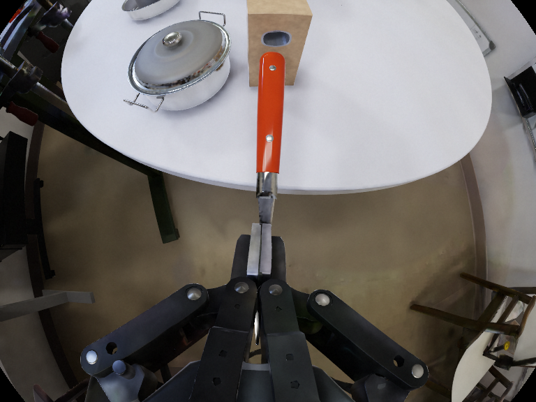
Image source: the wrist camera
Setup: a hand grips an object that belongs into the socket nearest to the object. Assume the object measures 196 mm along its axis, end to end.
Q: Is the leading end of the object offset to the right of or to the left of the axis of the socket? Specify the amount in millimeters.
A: 4.4 mm left

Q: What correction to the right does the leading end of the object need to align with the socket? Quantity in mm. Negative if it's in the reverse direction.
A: 4.4

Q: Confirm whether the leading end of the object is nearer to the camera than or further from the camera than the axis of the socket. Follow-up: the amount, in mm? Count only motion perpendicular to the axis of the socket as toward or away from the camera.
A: 4.0 mm further

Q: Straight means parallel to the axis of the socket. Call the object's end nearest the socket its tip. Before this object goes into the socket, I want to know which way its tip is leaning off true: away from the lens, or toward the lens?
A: Toward the lens

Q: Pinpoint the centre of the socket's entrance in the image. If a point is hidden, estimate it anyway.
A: [276, 38]

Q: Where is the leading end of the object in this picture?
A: [272, 53]

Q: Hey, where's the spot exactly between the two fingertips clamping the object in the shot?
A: [261, 234]

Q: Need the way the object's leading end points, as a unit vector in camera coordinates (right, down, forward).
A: [0.04, -1.00, 0.01]

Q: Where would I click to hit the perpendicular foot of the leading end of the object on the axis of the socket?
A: [278, 48]

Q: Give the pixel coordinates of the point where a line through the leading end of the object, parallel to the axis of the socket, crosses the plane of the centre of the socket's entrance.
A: [271, 43]
